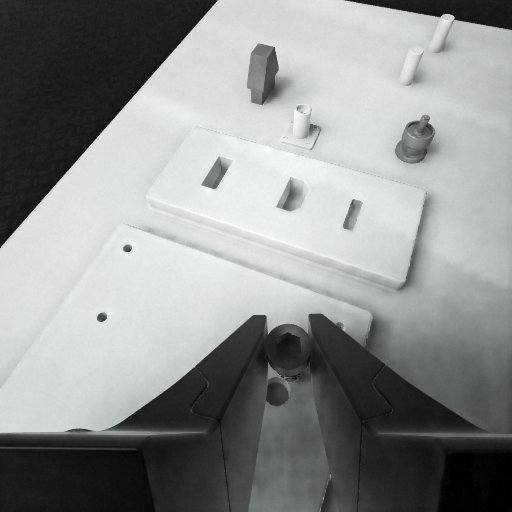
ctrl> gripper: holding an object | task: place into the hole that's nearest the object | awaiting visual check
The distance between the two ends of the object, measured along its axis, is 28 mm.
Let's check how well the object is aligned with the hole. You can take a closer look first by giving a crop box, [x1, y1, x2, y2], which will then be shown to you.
[250, 320, 360, 430]
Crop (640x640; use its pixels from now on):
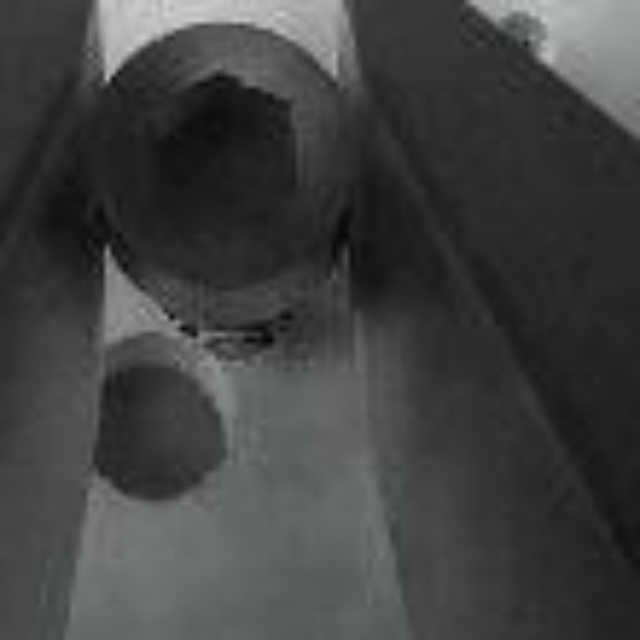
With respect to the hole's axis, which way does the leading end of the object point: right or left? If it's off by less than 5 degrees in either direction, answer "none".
none
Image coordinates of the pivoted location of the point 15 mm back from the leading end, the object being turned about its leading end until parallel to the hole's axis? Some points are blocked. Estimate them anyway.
[243, 221]
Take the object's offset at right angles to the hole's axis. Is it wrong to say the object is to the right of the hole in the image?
No
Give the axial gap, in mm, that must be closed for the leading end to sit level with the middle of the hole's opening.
Hard to tell when looking along the axis: about 0 to 6 mm. A look from the side would help.
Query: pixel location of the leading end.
[228, 286]
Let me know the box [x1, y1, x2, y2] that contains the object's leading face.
[158, 216, 299, 359]
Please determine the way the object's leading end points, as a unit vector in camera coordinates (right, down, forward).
[0.09, 0.50, 0.86]
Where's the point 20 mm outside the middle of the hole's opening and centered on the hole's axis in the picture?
[164, 341]
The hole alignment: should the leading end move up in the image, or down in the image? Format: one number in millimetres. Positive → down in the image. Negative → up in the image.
6.8
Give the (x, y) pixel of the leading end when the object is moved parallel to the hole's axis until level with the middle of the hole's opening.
[227, 290]
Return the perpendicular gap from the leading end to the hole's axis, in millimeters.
8.2 mm
